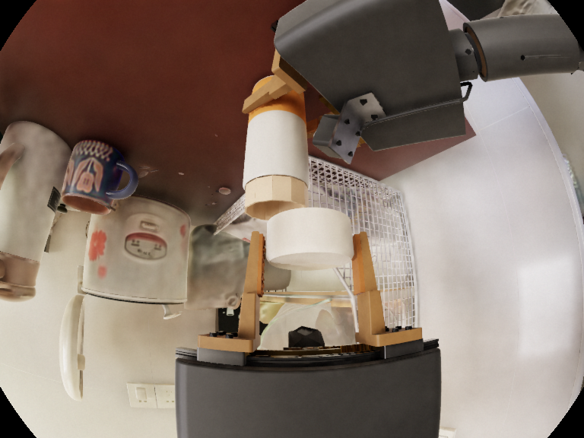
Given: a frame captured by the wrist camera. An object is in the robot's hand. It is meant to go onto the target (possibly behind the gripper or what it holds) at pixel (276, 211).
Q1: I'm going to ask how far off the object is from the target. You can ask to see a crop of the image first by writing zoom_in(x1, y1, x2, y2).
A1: zoom_in(220, 100, 460, 340)
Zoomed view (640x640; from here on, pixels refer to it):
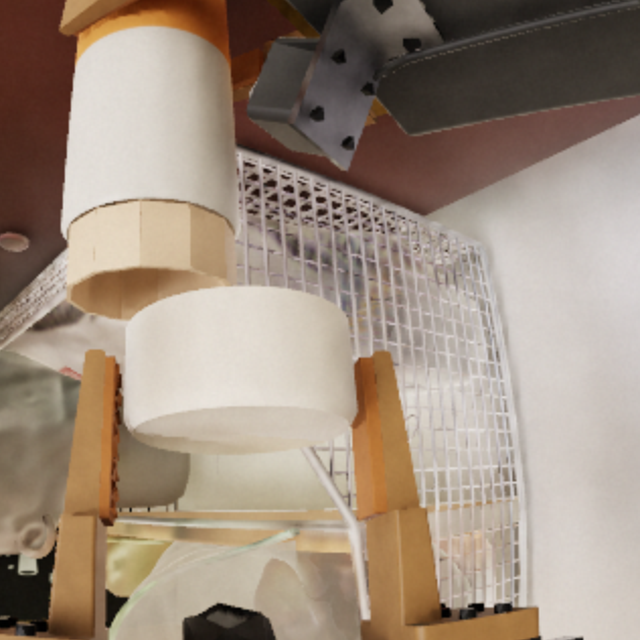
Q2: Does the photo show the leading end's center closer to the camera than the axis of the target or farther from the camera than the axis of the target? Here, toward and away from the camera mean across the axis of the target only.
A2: Closer
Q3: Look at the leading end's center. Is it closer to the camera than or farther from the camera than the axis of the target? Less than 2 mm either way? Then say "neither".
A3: Closer
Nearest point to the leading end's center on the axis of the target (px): [150, 360]
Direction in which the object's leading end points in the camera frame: [-0.01, -0.92, 0.40]
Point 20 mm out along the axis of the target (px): [150, 368]
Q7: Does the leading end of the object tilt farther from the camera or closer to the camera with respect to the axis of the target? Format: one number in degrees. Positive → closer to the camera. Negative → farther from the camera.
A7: -6
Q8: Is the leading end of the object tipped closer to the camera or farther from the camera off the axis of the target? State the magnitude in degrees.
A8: Farther, 6°
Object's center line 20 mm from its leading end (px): [240, 419]
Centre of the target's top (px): [150, 297]
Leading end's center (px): [237, 335]
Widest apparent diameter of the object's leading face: 222 px
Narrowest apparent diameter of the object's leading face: 84 px
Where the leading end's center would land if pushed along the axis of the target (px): [234, 263]
